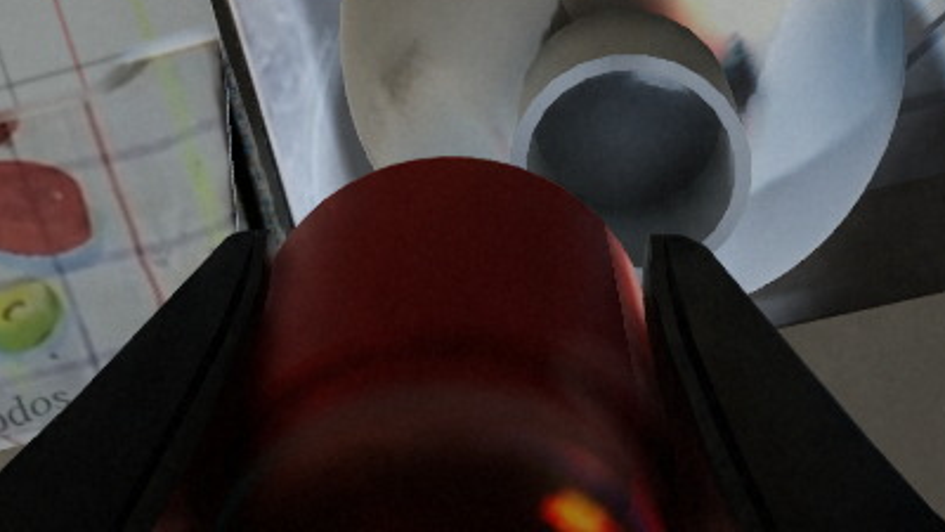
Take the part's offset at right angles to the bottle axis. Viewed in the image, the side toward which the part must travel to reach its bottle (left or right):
Right
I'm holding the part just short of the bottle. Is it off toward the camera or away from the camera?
It's off away from the camera.
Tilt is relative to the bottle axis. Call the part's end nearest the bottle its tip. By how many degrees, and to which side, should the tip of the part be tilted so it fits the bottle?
5° to the right
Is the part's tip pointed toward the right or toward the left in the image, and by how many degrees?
Toward the left, 5°
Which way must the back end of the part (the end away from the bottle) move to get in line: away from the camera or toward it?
Toward it
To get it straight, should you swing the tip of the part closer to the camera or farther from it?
farther
